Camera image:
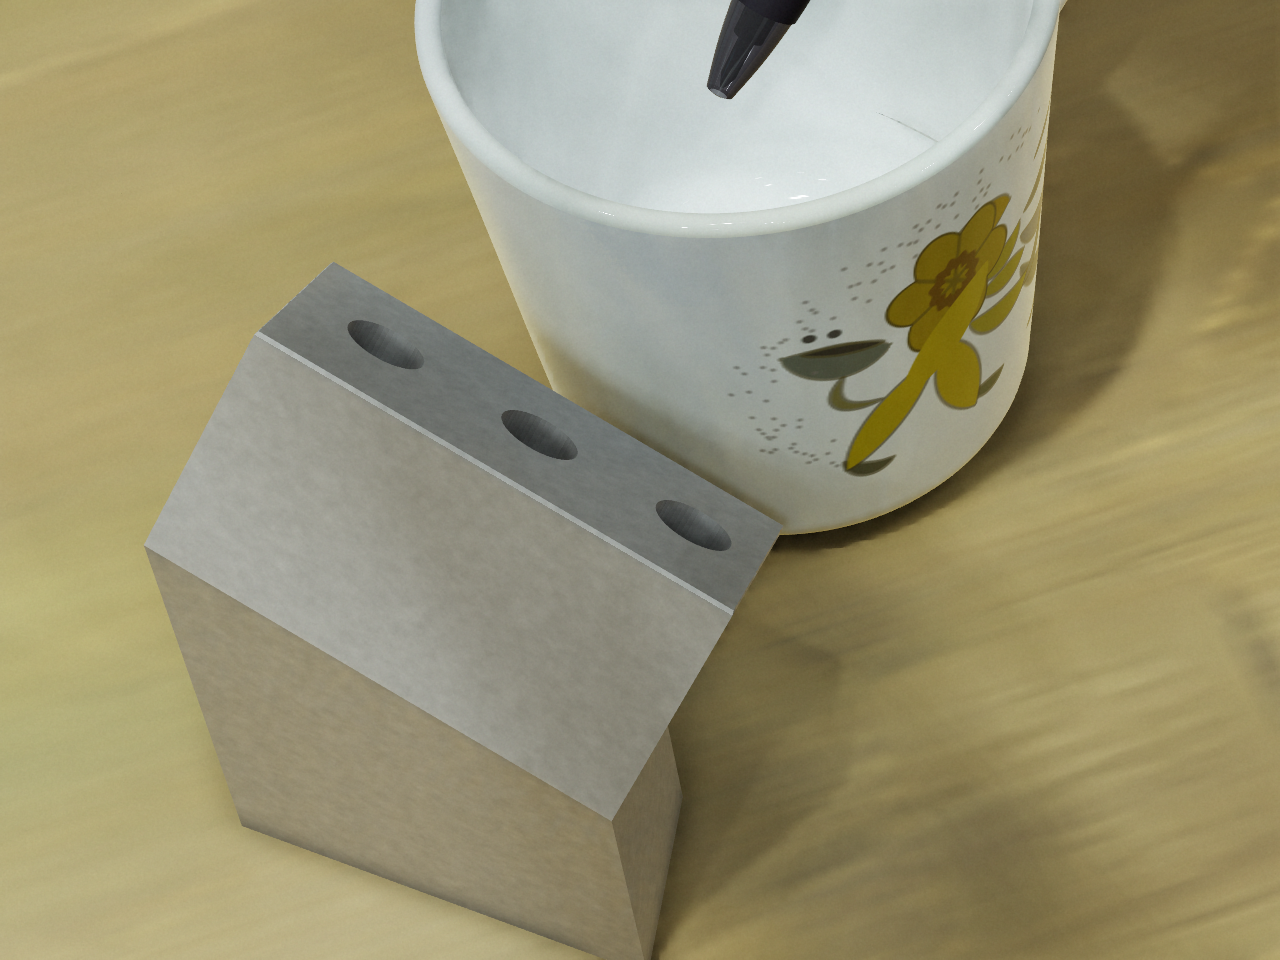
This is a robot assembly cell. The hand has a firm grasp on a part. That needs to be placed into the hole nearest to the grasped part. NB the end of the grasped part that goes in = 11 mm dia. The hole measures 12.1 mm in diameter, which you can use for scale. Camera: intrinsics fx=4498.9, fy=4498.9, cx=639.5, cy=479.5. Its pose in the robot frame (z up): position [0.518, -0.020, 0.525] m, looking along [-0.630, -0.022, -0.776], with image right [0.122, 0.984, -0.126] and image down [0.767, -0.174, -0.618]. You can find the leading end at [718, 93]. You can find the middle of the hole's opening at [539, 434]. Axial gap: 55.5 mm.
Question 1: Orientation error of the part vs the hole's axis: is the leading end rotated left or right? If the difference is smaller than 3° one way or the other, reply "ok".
ok
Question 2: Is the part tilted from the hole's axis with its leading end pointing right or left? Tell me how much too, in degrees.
1° right
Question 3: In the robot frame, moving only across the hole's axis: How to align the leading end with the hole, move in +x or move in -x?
+x
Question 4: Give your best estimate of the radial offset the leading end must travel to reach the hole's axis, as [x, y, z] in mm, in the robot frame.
[3.4, 0.4, 1.2]
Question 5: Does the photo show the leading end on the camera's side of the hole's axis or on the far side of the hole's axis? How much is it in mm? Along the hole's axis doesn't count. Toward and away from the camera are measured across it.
3.4 mm to the far side
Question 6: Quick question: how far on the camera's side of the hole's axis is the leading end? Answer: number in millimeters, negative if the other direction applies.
-3.4
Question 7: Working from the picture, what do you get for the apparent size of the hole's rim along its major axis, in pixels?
85
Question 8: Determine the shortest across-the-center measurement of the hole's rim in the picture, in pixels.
31
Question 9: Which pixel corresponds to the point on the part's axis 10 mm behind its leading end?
[751, 31]
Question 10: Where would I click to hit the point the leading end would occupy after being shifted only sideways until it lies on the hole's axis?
[723, 104]
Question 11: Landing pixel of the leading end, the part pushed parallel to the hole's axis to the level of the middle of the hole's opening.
[535, 422]
